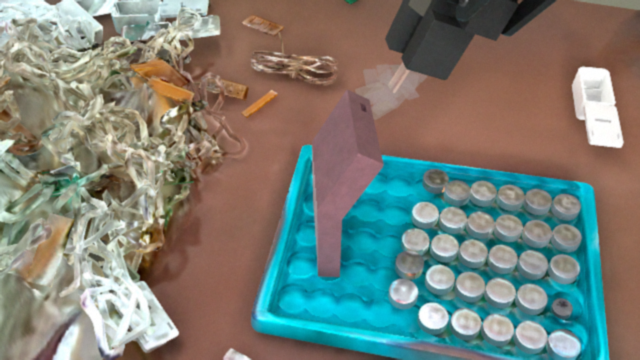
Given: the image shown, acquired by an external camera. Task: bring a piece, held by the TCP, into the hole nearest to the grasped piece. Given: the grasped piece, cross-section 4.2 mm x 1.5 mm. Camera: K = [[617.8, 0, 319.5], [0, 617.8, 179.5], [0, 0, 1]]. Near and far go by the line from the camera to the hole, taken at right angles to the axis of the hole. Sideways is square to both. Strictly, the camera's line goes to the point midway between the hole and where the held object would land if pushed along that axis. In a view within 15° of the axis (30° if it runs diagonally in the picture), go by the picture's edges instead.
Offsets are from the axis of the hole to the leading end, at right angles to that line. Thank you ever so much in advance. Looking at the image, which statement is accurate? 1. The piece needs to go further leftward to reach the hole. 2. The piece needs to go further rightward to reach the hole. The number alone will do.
1

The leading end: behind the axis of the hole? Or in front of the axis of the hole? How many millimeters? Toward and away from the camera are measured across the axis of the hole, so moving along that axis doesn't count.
8 mm in front

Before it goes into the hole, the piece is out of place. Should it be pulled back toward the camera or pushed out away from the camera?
Pushed out

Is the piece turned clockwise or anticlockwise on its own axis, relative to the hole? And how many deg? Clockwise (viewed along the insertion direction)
Unclear from this view: somewhere between 12° clockwise and 26° anticlockwise. I'd look again from closer, or from another side.

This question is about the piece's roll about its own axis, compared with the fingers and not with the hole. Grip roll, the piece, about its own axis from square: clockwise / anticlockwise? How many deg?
Hard to tell from this view: somewhere between 11° clockwise and 27° anticlockwise. A closer look or another angle would help.
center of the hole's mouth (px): [363, 107]
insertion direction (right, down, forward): [-0.49, 0.69, 0.53]
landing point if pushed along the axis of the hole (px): [367, 122]
